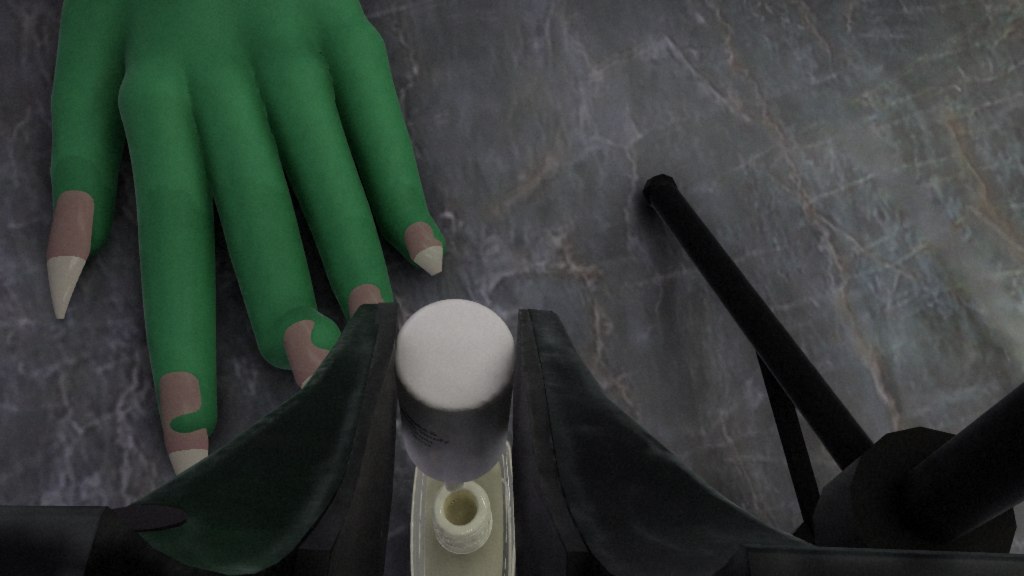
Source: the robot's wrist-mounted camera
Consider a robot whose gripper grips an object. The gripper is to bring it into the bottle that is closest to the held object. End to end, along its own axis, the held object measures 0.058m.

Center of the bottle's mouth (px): (460, 507)
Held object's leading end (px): (455, 485)
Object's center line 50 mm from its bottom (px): (455, 376)
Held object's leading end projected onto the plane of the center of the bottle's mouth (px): (457, 511)
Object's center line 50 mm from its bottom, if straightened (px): (449, 388)
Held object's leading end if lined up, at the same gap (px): (459, 480)
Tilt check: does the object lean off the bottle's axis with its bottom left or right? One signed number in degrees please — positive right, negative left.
-1
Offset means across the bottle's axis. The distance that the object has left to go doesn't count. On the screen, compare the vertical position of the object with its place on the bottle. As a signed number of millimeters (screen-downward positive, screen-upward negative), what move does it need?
-0.9 mm
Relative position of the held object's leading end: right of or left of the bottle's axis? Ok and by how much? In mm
Left, 0.5 mm
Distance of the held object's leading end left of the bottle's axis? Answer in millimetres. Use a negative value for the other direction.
0.5
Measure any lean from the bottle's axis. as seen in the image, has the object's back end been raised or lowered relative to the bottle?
it's been raised.
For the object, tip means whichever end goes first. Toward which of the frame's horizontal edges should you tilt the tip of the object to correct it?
Toward the top edge
